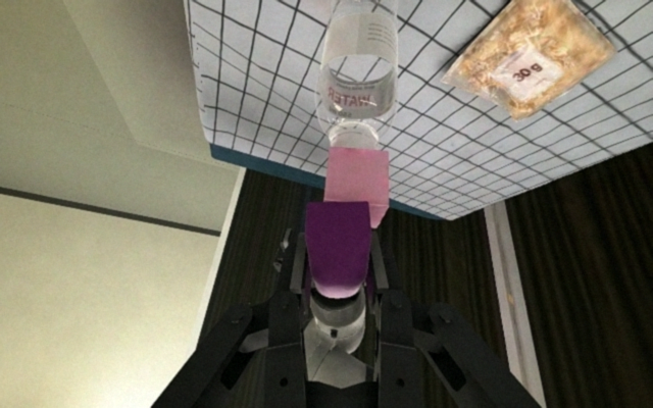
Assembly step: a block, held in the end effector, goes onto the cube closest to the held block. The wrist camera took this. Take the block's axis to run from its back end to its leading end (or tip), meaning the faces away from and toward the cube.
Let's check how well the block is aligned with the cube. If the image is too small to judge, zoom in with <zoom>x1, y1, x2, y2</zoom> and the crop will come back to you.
<zoom>270, 160, 430, 320</zoom>
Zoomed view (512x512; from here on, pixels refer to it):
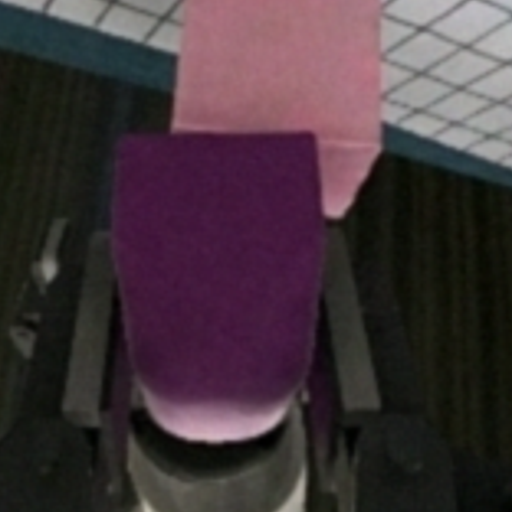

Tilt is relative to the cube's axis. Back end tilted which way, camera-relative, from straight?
Toward the camera.

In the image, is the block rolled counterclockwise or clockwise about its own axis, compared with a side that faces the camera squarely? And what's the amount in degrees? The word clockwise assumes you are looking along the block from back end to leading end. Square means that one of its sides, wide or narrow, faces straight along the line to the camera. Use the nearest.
0.8° clockwise

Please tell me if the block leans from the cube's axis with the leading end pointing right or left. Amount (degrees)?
6.6° left

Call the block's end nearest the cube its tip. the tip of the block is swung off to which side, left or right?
left

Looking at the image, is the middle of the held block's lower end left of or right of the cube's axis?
left

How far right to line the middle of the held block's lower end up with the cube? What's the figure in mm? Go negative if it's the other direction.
8.3

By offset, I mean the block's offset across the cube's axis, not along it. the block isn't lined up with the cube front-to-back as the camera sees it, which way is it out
back, away from the camera

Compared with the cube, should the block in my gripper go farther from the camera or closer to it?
It should go closer to the camera.
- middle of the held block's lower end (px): (216, 212)
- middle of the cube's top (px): (266, 179)
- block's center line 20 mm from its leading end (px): (219, 317)
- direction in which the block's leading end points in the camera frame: [0.00, -0.88, 0.48]
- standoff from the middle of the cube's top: 4.2 mm
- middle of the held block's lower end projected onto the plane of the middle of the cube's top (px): (218, 191)
